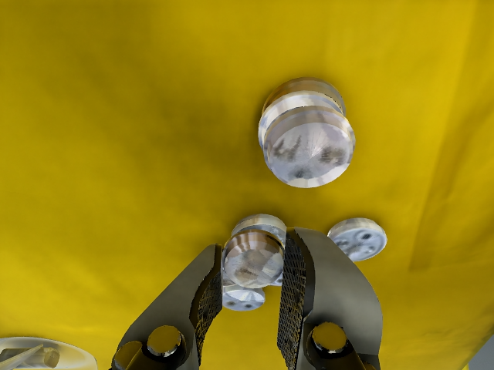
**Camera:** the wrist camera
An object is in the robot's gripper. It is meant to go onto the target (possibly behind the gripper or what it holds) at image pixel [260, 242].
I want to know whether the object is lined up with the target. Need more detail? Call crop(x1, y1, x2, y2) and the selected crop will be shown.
crop(200, 180, 330, 310)
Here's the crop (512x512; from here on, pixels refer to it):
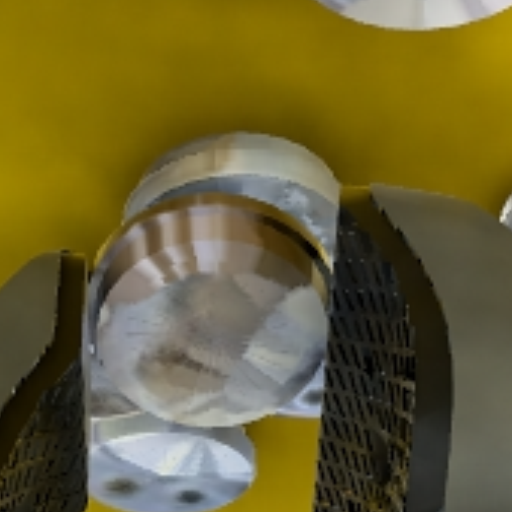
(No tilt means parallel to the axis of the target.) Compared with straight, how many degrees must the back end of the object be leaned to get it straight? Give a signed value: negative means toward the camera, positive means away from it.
+19°
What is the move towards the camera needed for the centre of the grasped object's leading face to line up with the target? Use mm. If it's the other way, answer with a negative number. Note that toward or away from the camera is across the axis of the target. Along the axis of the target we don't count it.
-3.0
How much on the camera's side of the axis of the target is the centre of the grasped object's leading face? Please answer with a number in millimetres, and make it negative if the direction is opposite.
+3.0
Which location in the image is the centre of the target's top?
(238, 246)
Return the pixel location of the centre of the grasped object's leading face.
(210, 296)
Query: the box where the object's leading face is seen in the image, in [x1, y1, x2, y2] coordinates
[85, 188, 335, 395]
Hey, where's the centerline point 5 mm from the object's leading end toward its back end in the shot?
(212, 327)
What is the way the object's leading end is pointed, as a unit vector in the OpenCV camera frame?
[-0.01, -0.41, 0.91]
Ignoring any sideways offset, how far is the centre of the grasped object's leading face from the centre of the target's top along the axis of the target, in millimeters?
8.4 mm
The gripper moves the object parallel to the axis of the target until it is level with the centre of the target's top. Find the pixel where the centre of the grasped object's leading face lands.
(209, 230)
